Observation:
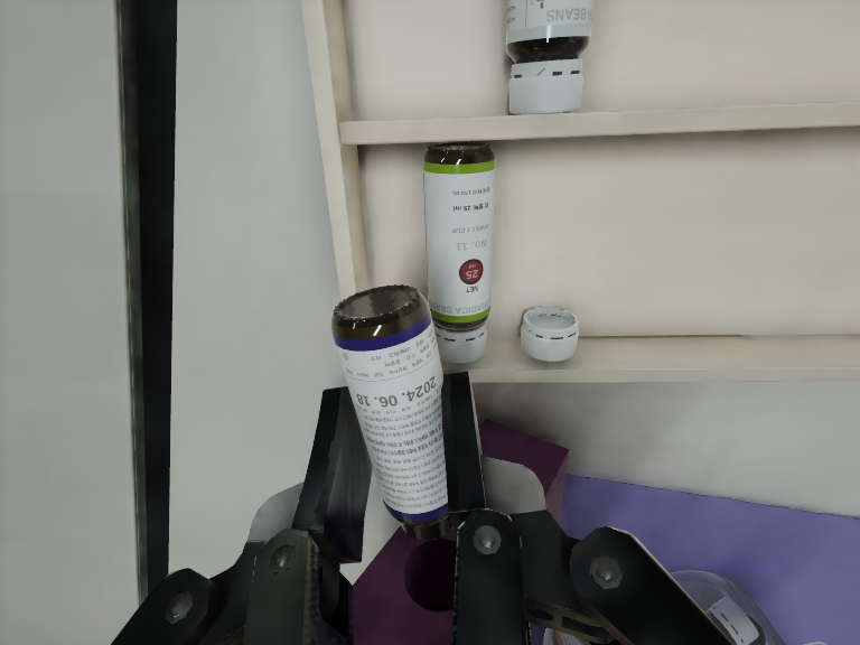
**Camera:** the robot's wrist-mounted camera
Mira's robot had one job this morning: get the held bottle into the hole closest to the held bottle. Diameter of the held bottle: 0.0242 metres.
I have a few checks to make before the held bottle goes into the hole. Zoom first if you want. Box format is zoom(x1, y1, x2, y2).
zoom(170, 115, 700, 645)
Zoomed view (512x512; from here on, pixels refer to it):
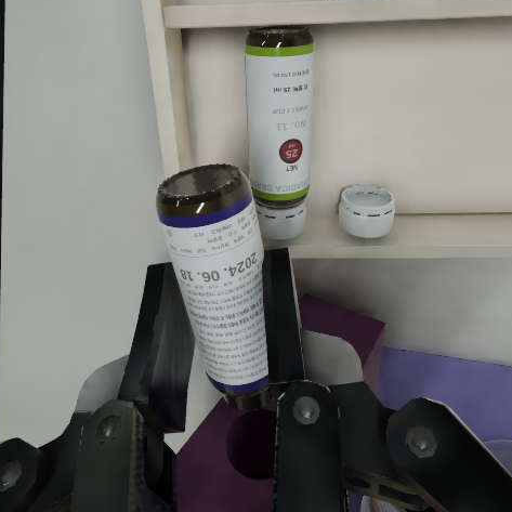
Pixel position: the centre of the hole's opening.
[261, 441]
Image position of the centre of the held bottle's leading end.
[251, 385]
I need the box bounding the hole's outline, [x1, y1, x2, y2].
[225, 409, 297, 479]
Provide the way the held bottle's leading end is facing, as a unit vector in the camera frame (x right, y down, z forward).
[0.18, 0.89, 0.41]
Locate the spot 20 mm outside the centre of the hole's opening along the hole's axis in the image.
[259, 403]
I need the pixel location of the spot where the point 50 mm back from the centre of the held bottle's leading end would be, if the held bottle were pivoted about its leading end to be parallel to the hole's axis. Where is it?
[243, 252]
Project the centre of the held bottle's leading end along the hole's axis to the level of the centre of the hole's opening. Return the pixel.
[254, 445]
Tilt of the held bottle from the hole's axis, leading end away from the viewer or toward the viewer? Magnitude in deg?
Toward, 3.7 deg
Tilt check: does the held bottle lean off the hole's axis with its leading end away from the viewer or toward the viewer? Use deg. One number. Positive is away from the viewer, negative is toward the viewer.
-3.7
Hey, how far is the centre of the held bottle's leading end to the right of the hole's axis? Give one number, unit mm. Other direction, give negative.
-2.3
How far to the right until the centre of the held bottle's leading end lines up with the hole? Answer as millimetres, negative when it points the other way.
+2.3
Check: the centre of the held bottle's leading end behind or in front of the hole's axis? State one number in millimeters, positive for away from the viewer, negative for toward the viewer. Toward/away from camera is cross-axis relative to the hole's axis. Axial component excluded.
-1.0
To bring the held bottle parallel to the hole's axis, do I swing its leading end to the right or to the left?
Left
